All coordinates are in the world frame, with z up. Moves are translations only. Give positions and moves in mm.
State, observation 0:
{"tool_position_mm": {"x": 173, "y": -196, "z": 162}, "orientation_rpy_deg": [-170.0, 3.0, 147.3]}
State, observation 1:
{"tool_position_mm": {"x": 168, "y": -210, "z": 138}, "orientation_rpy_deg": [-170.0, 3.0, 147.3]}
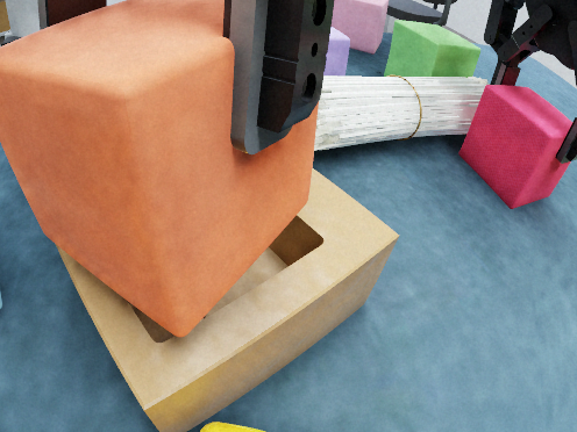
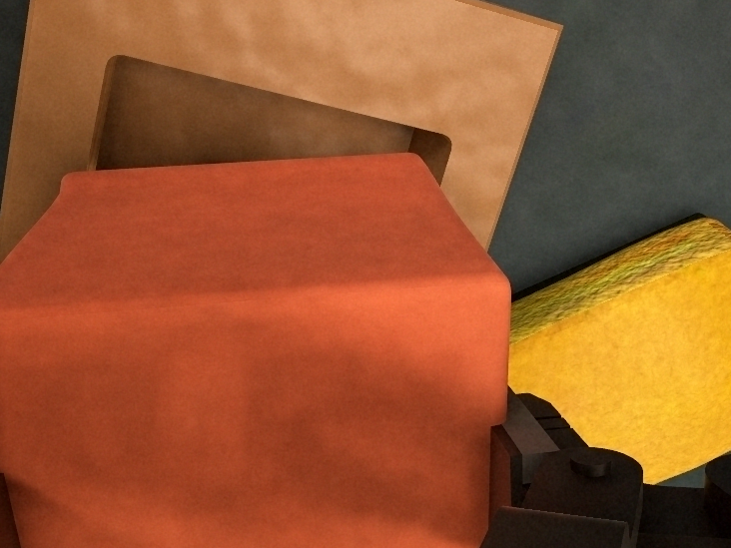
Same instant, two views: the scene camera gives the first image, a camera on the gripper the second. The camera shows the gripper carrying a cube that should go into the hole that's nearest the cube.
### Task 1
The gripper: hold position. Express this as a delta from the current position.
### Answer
{"x": 0, "y": 0, "z": 0}
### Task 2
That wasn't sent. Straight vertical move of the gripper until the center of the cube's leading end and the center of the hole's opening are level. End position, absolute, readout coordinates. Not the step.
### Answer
{"x": 168, "y": -210, "z": 127}
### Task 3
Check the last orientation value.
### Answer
[-170.0, 3.0, 147.3]
